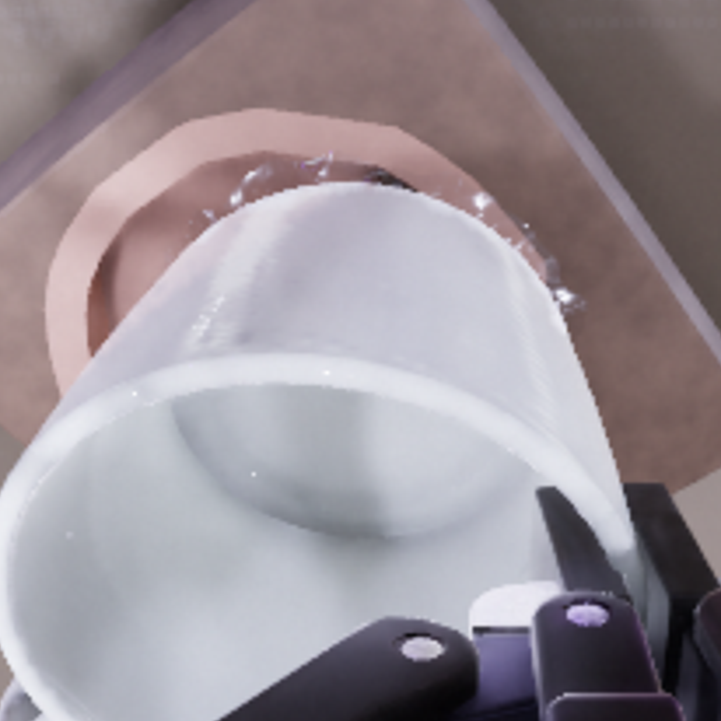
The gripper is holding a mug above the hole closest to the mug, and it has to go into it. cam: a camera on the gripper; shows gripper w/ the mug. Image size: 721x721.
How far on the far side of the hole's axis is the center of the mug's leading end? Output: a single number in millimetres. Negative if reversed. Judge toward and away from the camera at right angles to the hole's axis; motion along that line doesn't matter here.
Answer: -5.9

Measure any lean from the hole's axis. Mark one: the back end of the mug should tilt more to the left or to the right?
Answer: right

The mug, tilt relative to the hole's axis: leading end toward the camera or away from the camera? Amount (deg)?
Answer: Away, 2°
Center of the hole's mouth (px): (294,348)
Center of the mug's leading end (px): (361,363)
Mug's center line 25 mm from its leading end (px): (347,447)
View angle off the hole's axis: 34°
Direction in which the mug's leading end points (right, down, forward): [0.07, -0.61, 0.79]
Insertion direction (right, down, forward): [-0.04, -0.64, 0.77]
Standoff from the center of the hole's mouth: 13.8 mm
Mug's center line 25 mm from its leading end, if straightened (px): (364,452)
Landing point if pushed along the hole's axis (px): (359,322)
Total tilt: 7°
